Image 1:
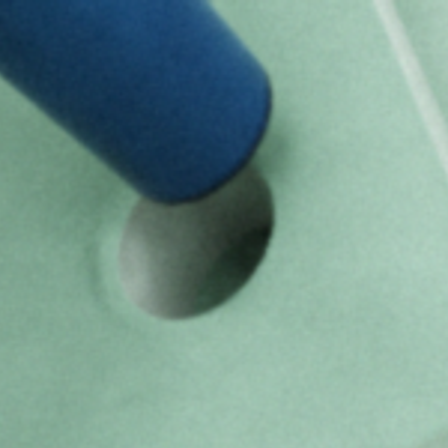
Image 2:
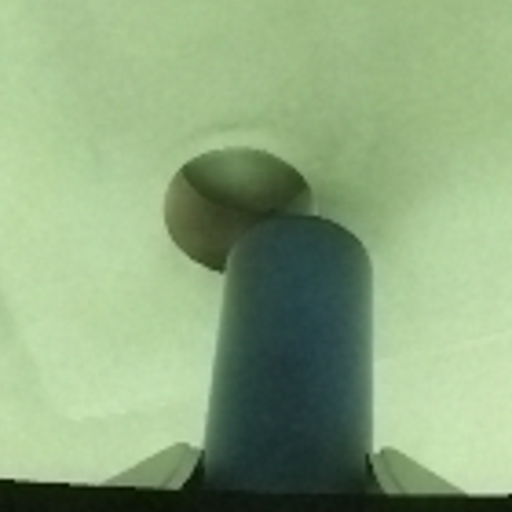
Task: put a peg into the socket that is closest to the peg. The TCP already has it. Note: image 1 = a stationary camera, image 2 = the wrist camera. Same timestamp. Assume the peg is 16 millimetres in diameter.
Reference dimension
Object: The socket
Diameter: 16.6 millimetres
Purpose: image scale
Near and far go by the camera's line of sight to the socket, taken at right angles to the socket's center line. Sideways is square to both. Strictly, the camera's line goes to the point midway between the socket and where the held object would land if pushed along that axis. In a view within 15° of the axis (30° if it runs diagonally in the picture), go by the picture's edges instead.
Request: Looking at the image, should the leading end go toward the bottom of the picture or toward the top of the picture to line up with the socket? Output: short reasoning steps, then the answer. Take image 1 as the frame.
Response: Leading end at (197, 126), socket at (193, 235)
Gap along the axis ≈ 5.7 mm
Pushed straight in, it lands at (230, 160)
Its miss has a component of 79.3 px toward the top of the picture
Scale that way ≈ 10.76 px/mm
Offset = 79.3 / 10.76 = 7.4 mm
So: Down
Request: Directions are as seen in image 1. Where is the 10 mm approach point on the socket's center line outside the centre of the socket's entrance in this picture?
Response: (130, 180)
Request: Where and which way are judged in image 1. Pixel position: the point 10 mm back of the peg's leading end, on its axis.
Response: (131, 60)
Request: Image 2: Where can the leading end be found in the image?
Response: (299, 273)
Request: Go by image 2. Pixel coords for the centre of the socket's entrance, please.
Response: (239, 213)
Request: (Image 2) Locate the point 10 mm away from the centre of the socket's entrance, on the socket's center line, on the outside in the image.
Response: (233, 263)
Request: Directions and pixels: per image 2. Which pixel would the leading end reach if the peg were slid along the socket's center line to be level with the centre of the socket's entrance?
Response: (301, 244)
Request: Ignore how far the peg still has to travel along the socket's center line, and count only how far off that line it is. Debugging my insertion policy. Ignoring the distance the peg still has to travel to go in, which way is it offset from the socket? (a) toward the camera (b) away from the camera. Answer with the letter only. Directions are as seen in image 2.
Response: b
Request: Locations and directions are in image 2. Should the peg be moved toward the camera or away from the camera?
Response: toward the camera
